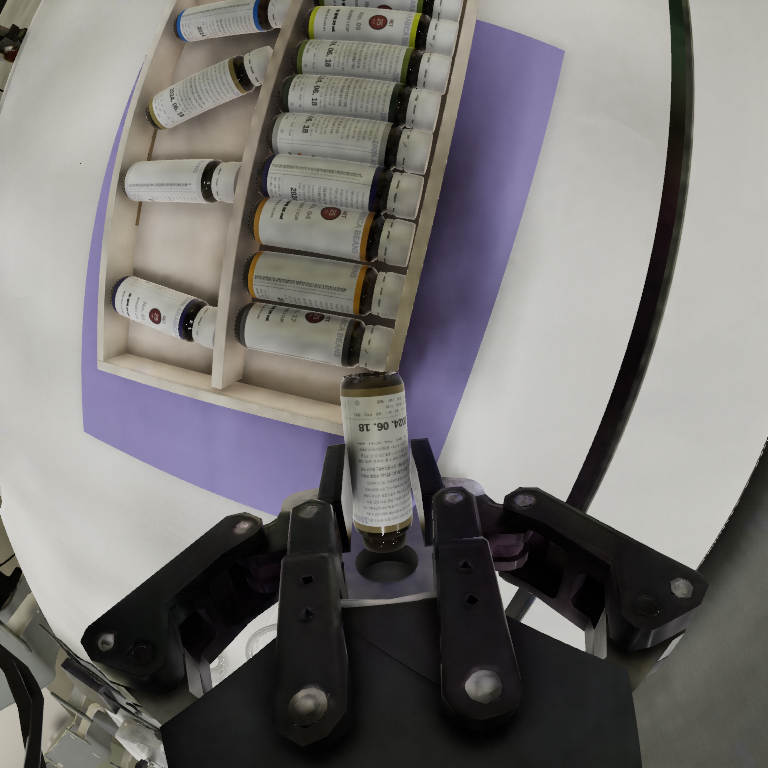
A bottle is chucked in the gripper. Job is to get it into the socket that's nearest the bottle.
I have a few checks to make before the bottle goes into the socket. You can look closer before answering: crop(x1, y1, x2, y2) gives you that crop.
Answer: crop(250, 340, 580, 670)
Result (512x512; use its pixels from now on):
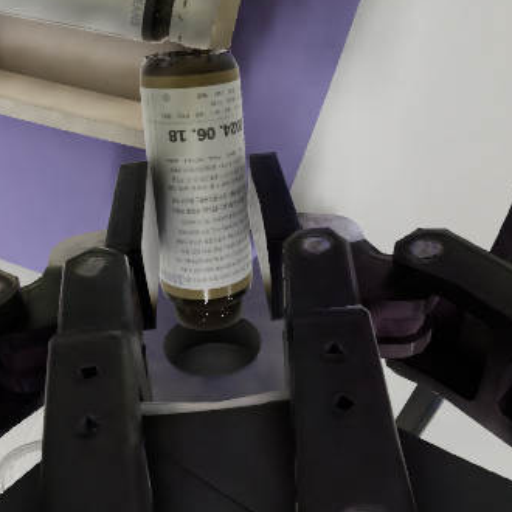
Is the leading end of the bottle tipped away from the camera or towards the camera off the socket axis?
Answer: towards
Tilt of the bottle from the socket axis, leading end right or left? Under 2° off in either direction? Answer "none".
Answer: none
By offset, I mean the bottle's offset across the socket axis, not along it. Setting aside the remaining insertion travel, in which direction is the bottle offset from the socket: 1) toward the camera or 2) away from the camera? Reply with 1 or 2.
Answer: 1
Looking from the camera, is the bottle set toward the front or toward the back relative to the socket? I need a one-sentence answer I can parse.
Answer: It is set toward the front.
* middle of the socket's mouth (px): (212, 342)
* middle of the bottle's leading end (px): (209, 313)
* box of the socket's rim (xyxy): [163, 312, 261, 376]
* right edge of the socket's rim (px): (261, 338)
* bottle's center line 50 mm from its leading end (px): (194, 134)
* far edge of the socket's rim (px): (209, 312)
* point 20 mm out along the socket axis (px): (207, 288)
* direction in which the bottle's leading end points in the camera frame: [0.08, 0.99, 0.11]
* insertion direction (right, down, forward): [0.07, 0.96, 0.27]
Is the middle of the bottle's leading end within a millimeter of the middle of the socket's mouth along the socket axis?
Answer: no
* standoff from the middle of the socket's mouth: 13 mm
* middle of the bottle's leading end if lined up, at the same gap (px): (209, 309)
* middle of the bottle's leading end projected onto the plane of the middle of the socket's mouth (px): (212, 347)
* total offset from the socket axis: 2 mm
